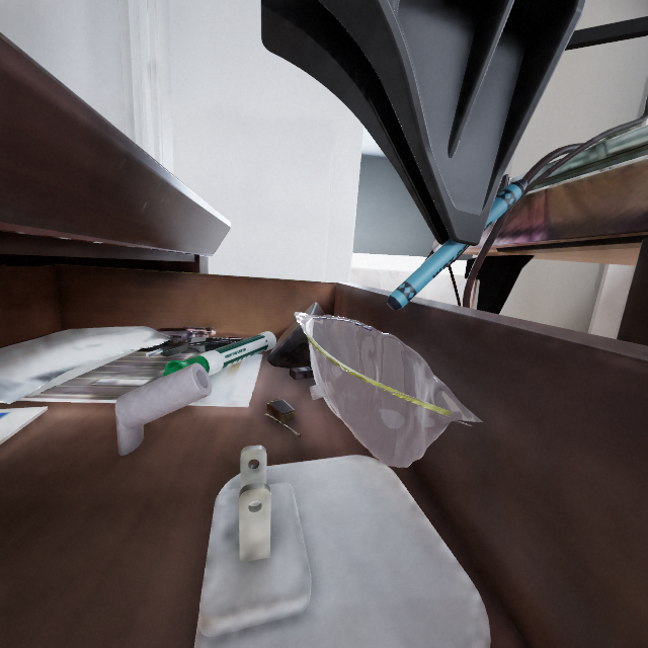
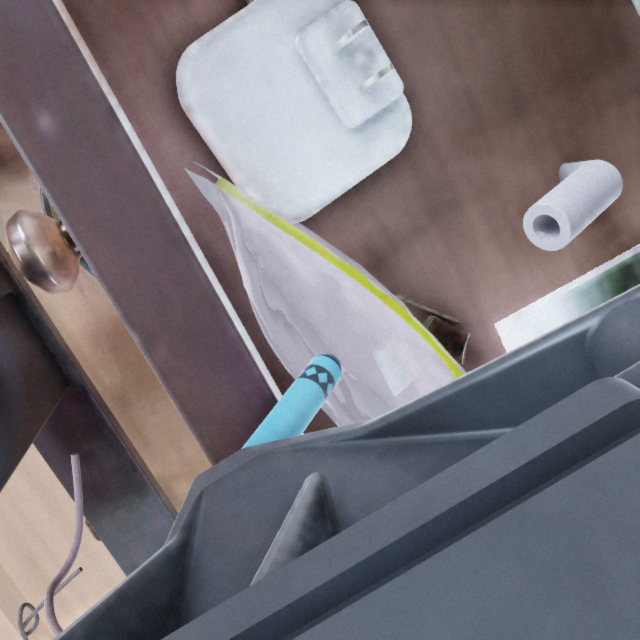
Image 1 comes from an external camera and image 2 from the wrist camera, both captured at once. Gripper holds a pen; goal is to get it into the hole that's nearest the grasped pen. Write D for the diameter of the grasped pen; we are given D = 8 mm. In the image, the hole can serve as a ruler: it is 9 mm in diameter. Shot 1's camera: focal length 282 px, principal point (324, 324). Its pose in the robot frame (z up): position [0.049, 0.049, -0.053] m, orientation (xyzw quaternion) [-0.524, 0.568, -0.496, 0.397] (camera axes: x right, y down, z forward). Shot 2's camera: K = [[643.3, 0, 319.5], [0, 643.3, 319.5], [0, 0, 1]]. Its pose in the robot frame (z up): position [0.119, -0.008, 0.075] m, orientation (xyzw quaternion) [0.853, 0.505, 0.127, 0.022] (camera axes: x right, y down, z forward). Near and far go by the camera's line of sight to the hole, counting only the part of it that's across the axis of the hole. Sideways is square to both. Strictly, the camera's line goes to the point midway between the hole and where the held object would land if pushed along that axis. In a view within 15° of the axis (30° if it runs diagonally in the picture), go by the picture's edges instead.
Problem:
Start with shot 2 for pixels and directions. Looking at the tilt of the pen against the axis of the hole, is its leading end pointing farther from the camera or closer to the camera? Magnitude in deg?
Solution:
15° farther
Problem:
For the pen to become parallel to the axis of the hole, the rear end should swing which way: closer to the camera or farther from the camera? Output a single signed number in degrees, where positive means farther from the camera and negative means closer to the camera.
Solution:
15
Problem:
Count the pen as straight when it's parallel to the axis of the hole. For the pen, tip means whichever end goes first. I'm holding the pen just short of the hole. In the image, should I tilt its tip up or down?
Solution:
Down
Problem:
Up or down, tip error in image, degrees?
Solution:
Up 11°
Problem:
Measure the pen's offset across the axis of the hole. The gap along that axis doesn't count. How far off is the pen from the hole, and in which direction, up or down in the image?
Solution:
9 mm up
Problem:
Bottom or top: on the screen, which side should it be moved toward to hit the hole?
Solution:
bottom
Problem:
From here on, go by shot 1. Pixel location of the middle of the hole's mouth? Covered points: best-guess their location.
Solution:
(202, 378)
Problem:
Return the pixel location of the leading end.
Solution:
(390, 306)
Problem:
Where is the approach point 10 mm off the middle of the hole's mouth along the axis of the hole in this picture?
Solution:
(223, 369)
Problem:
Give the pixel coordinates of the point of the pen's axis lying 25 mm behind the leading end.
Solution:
(431, 267)
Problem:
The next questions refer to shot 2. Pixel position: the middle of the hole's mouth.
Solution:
(546, 228)
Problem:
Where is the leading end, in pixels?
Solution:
(331, 362)
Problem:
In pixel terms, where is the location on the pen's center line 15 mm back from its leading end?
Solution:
(301, 402)
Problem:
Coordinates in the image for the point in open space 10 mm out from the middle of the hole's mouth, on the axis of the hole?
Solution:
(529, 242)
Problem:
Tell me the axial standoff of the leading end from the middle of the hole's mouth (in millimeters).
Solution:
89
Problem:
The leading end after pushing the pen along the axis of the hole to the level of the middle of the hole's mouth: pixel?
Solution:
(528, 203)
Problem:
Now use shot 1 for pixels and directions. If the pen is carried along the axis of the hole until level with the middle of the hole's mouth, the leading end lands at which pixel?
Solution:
(199, 392)
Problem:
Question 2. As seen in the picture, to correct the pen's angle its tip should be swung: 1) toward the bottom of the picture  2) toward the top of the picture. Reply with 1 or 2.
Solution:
2
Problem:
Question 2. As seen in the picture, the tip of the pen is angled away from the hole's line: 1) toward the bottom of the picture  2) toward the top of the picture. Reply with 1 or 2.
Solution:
1
